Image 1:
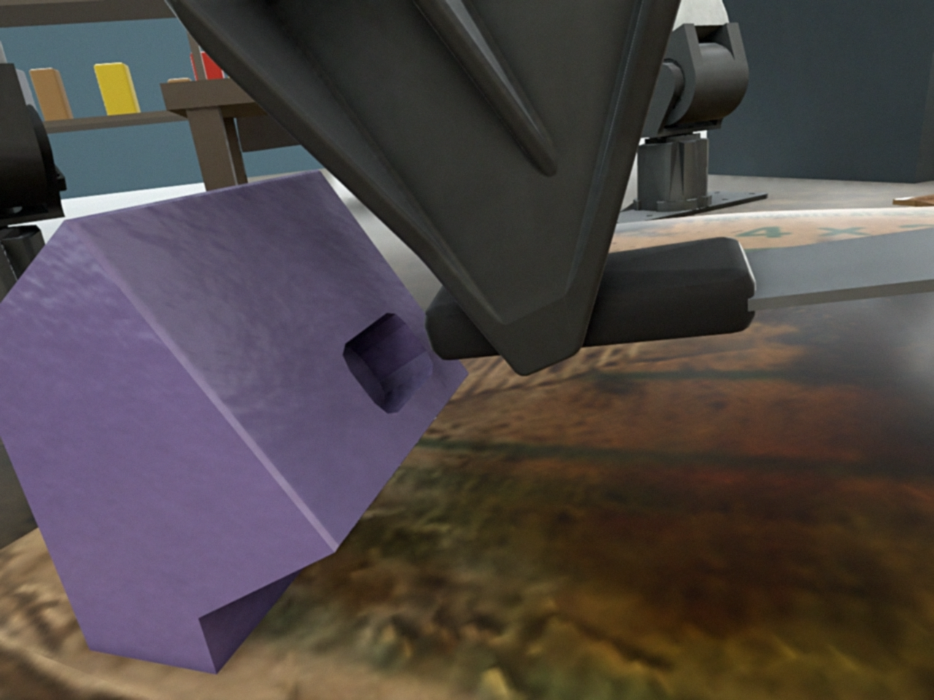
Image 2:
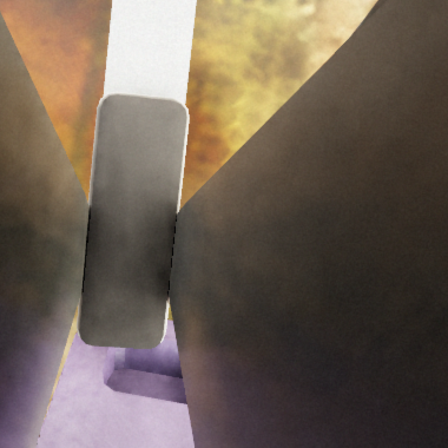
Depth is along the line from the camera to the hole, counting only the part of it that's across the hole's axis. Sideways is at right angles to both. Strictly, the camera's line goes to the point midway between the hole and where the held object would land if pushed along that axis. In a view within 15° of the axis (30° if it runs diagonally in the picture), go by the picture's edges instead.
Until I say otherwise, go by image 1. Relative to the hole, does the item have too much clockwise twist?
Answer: No.
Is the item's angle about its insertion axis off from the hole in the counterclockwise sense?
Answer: Yes.
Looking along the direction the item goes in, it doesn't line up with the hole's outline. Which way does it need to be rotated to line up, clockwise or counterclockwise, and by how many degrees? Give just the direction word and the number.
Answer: clockwise 10
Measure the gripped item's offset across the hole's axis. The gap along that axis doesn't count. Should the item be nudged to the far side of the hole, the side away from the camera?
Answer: No
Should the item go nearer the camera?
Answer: Yes
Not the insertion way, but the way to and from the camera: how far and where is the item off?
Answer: 9 mm too far from the camera
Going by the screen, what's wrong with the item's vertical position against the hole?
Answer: It's high
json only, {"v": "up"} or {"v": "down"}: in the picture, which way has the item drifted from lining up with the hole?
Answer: {"v": "up"}
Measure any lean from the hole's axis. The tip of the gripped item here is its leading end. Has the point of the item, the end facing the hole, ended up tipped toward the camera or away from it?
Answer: Toward the camera
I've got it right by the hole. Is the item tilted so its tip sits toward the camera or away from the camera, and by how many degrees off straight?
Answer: Tip toward the camera, 4°
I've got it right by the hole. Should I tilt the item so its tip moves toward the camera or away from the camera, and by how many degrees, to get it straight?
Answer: Tip away from the camera, 4°
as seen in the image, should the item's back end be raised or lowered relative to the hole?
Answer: it should be raised.
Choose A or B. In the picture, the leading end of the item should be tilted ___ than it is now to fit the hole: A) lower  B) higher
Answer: A
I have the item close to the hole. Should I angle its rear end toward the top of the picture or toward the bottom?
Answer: Top
